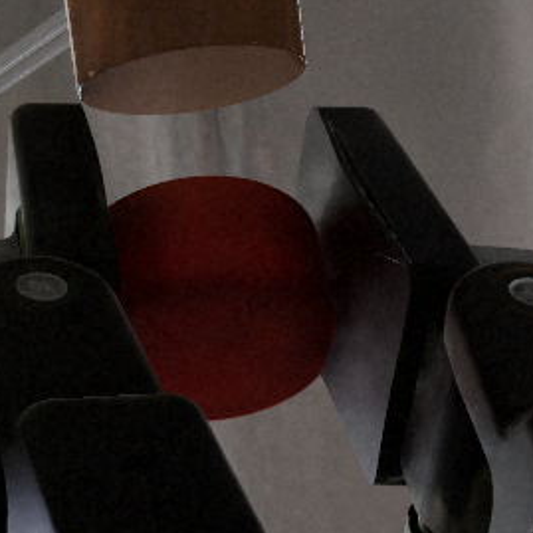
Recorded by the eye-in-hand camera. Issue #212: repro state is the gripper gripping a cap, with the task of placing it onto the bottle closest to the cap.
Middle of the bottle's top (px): x=190, y=82
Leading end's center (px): x=193, y=256
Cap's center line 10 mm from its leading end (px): x=202, y=337
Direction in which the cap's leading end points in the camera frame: [0.03, -0.79, 0.62]
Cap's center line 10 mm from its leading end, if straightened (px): x=204, y=354
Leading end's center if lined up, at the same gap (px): x=208, y=241
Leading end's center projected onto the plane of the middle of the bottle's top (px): x=175, y=102
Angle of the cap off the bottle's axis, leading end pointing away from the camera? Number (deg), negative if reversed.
27
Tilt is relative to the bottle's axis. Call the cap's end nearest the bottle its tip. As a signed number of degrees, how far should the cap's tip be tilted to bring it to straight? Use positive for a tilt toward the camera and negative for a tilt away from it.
+27°
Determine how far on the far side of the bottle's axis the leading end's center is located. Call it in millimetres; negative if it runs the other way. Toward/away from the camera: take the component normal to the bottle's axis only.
6.6
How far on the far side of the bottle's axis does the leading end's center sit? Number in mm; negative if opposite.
6.6
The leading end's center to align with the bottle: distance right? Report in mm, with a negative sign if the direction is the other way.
1.6
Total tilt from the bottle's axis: 27°
